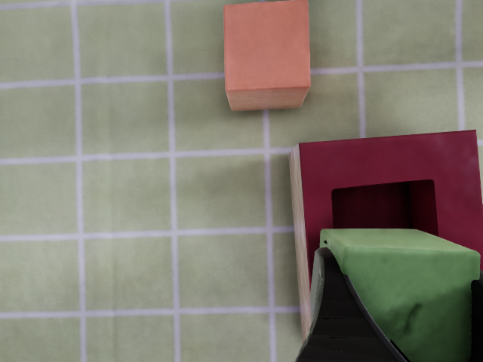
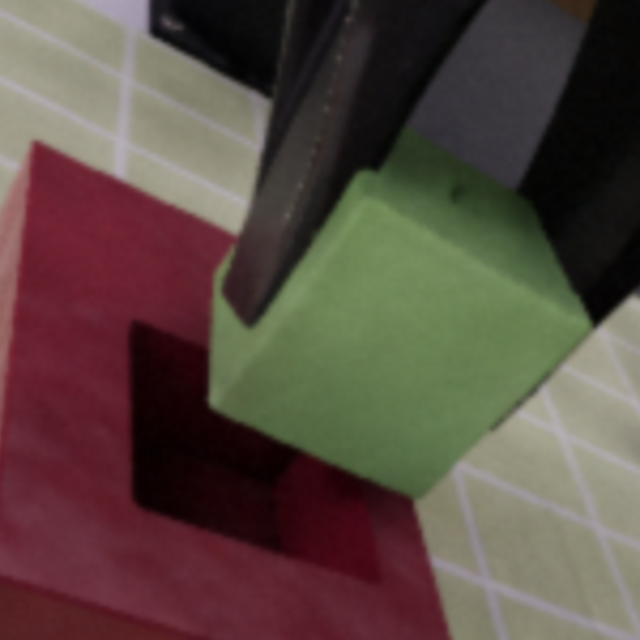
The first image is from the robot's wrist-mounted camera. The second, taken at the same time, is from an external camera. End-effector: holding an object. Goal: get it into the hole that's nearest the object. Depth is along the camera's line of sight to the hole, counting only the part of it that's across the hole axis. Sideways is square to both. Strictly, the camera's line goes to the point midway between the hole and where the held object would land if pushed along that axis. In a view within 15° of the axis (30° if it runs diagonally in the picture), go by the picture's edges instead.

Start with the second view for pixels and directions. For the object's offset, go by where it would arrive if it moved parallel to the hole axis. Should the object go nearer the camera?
Yes
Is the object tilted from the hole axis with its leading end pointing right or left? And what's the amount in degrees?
0 degrees
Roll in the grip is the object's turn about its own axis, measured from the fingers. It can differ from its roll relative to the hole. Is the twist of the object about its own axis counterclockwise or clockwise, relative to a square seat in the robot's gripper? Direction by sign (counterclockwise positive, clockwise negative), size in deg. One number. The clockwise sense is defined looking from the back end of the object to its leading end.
-1
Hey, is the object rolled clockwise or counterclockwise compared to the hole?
clockwise
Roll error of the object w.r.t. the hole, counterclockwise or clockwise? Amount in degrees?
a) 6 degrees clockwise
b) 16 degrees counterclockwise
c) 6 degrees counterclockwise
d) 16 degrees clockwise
a
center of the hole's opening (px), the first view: (385, 233)
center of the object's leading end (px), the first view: (367, 276)
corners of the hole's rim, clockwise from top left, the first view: (329, 186), (433, 179), (442, 281), (337, 288)
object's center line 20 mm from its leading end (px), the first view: (389, 293)
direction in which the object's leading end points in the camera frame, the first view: [0.04, 0.02, 1.00]
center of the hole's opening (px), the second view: (253, 448)
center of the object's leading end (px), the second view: (313, 383)
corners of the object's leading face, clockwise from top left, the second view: (213, 268), (397, 363), (424, 509), (208, 406)
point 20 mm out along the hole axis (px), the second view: (336, 347)
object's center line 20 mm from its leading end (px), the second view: (396, 283)
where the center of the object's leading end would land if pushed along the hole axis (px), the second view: (295, 404)
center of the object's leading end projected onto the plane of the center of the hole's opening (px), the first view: (363, 273)
